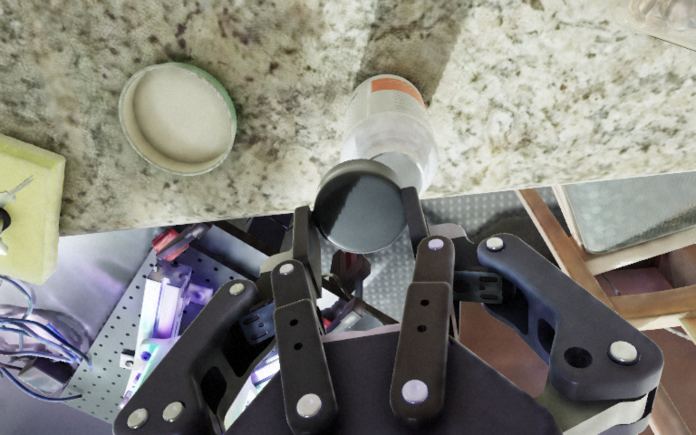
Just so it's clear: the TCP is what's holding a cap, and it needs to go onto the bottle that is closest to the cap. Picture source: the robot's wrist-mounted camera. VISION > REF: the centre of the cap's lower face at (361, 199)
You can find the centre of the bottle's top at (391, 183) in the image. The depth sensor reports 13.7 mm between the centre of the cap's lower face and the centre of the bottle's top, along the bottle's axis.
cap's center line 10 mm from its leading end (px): (361, 211)
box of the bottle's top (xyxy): [357, 151, 424, 212]
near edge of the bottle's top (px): (391, 151)
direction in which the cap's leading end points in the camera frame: [0.03, -0.51, 0.86]
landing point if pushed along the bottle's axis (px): (361, 185)
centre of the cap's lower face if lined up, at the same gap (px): (392, 197)

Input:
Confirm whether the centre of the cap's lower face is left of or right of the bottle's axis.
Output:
left

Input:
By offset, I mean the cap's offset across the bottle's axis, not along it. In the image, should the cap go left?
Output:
No

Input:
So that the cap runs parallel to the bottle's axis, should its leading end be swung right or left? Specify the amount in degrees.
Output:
right, 1°
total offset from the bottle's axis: 13.8 mm
